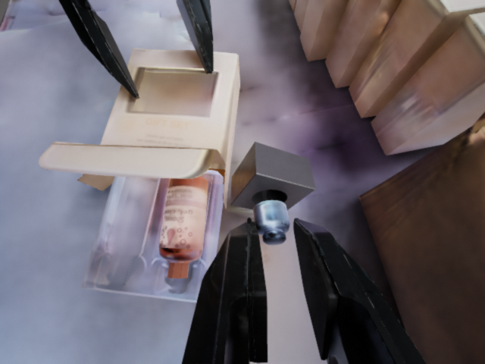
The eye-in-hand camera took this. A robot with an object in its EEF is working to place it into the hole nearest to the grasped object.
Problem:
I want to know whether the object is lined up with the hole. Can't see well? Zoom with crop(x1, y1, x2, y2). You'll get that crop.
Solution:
crop(210, 160, 310, 260)
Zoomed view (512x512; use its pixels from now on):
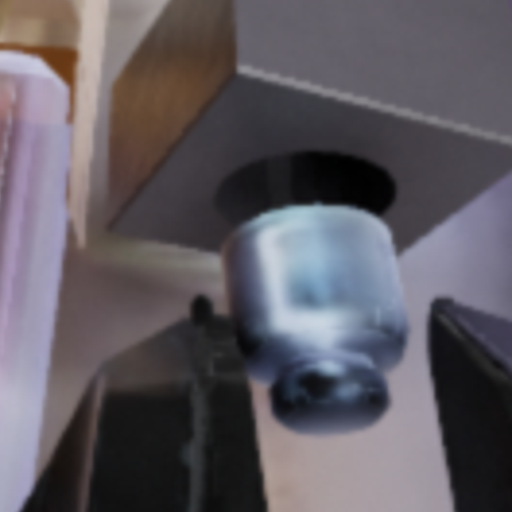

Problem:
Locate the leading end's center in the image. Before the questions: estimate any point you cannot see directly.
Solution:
[305, 247]

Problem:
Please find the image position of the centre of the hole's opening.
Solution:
[304, 197]

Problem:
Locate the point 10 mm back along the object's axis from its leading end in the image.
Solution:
[319, 337]

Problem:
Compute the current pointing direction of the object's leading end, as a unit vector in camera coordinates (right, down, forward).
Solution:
[-0.06, -0.79, 0.61]

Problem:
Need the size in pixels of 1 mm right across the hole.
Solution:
9.4

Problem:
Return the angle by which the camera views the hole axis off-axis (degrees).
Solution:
60

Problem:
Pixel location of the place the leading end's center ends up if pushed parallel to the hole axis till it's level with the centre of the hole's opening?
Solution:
[300, 193]
